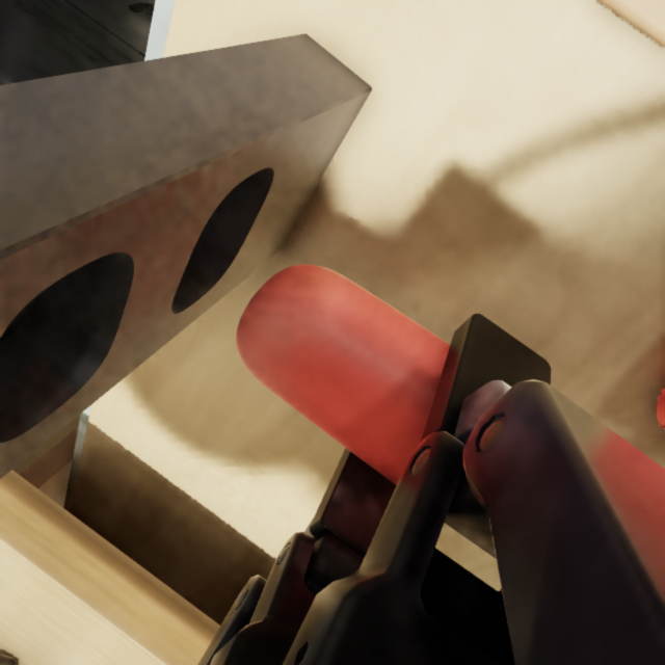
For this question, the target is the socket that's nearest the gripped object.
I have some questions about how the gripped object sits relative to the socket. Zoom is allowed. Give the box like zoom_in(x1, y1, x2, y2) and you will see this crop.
zoom_in(170, 90, 560, 480)
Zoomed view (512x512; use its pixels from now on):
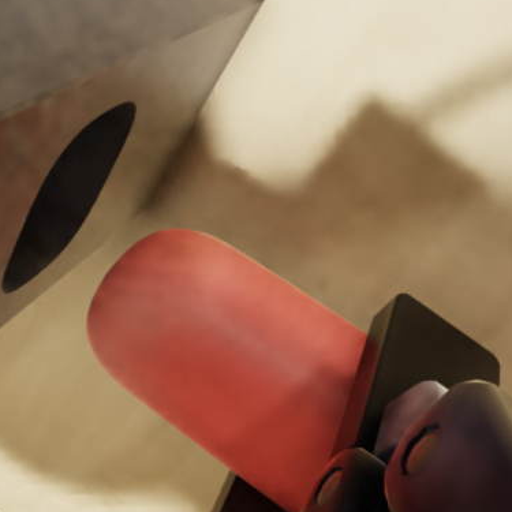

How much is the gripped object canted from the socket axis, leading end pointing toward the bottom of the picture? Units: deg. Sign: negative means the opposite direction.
3

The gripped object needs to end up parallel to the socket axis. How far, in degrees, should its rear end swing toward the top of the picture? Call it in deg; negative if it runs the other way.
-3

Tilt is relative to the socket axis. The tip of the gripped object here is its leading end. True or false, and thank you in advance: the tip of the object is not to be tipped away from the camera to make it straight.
False

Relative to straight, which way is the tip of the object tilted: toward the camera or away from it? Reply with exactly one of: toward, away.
toward

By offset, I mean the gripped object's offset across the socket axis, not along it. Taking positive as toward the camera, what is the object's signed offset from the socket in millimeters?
-8.7 mm

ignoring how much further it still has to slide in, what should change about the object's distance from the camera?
make it closer

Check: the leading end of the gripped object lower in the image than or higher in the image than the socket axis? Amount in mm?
4.7 mm lower

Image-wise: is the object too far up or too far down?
Too far down
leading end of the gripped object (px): [108, 272]
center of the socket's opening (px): [67, 203]
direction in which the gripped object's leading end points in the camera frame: [-0.81, -0.58, -0.08]
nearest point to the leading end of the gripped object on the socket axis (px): [119, 245]
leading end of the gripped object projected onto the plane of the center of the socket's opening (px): [60, 233]
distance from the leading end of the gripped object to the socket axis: 9.9 mm
